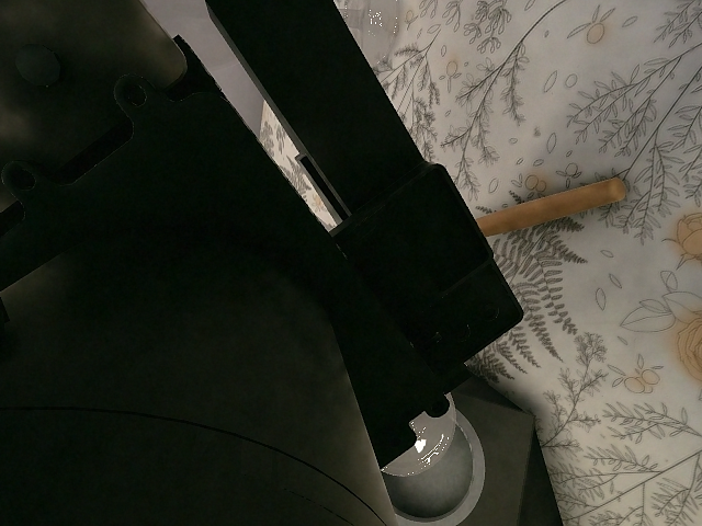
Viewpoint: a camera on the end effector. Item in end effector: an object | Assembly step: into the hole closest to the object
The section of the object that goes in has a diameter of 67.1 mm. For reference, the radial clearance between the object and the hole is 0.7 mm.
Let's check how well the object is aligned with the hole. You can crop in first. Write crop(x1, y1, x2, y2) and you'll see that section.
crop(220, 186, 560, 526)
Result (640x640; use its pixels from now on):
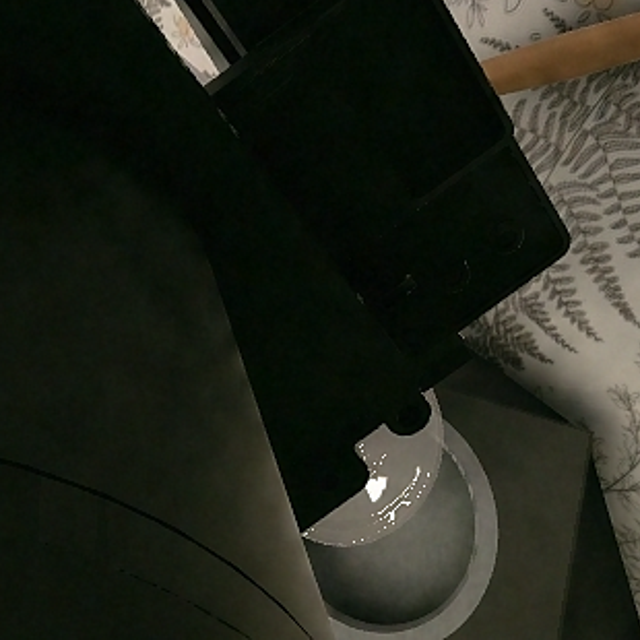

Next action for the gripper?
Tilt the object's rear end 13.6° right and 9.3° down in the image, pivoting on its leading end. Shift the object 7.3 mm right and 24.3 mm down in the image. Then push it straight in.
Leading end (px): (343, 434)
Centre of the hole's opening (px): (373, 515)
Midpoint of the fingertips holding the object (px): (113, 210)
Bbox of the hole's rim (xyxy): [274, 409, 478, 632]
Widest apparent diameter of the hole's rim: 226 px
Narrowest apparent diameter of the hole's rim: 200 px
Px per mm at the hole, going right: 3.0
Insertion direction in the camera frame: [0.21, 0.42, 0.88]
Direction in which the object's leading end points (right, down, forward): [0.43, 0.53, 0.73]

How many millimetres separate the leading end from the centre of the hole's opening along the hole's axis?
Hard to tell when looking along the axis: roughly 0 to 23 mm. A look from the side would help.
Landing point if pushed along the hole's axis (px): (348, 439)
